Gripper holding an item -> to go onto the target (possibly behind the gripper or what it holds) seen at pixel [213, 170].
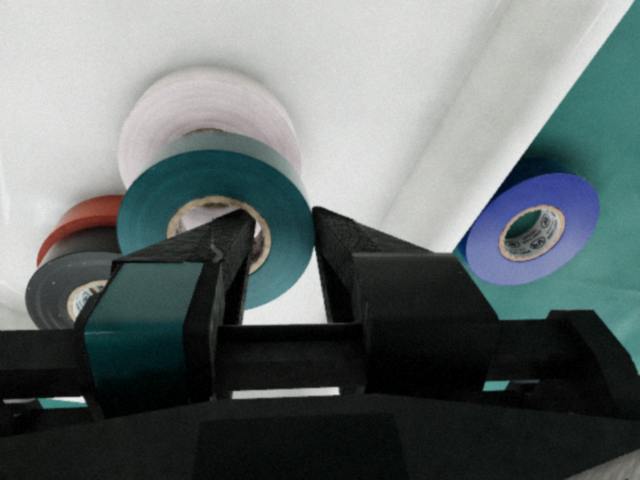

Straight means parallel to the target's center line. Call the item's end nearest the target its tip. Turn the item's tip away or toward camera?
toward
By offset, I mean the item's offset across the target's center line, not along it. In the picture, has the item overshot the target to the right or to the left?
It has overshot to the right.
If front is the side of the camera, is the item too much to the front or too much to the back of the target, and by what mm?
Too much to the back, 8.9 mm.
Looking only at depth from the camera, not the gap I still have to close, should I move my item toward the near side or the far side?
Toward the near side.
